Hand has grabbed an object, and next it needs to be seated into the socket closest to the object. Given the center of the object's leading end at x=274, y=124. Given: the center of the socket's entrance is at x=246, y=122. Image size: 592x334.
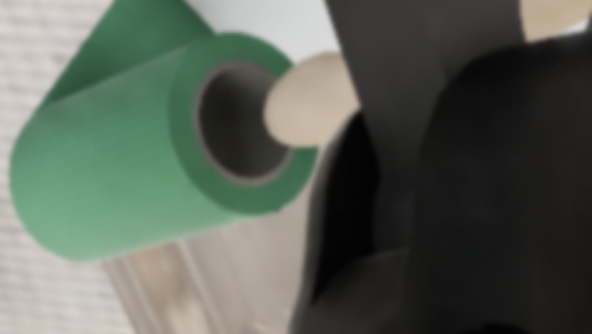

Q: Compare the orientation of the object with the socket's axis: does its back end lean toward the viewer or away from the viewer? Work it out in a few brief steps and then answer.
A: If it were straight, the object would be seen about 38° from end-on
It's seen about 51° from end-on
Its back end leans 51 - 38 = 13° away from the viewer, so its leading end points toward the viewer
Answer: Away

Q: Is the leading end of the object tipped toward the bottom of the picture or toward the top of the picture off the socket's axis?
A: Down

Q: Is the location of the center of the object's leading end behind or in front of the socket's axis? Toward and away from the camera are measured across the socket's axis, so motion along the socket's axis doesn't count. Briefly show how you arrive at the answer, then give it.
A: Leading end at x=274, y=124, socket at x=246, y=122
Gap along the axis ≈ 9.0 mm
Pushed straight in, it lands at x=242, y=135
Its miss has a component of 8.2 px toward the viewer
Scale that way ≈ 4.96 px/mm
Offset = 8.2 / 4.96 = 1.7 mm
Answer: In front

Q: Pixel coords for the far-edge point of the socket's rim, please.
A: x=288, y=107

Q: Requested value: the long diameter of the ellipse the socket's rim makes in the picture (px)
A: 113 px

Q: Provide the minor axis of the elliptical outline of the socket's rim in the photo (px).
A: 90 px

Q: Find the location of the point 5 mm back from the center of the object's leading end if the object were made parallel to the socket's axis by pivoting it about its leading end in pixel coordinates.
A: x=294, y=117

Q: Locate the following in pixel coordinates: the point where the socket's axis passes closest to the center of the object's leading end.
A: x=279, y=110
